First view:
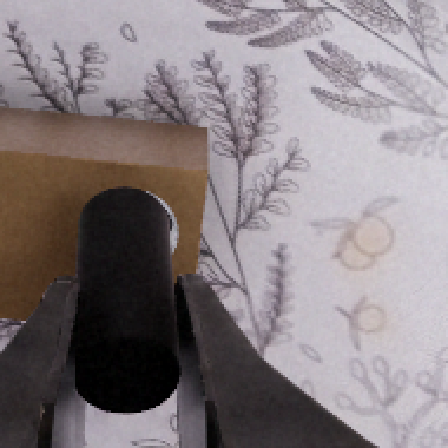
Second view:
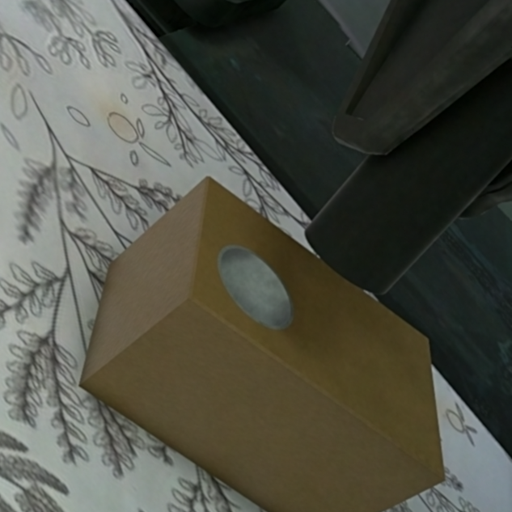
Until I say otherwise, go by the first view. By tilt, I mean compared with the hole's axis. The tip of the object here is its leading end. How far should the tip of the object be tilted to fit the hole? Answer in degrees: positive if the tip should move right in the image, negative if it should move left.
+7°
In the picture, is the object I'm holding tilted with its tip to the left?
Yes
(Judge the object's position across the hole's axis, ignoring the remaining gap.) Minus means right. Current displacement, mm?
1.7 mm
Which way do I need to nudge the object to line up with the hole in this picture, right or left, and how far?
Right, 1.7 mm
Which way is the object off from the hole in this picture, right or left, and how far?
Left, 1.7 mm
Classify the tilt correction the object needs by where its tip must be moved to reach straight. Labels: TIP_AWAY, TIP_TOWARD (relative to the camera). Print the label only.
TIP_AWAY
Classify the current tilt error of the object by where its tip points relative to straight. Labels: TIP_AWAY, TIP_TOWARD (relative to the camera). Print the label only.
TIP_TOWARD
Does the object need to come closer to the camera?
No.
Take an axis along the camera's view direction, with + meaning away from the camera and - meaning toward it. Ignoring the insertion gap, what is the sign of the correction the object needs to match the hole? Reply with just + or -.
+
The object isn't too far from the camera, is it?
No, it isn't.
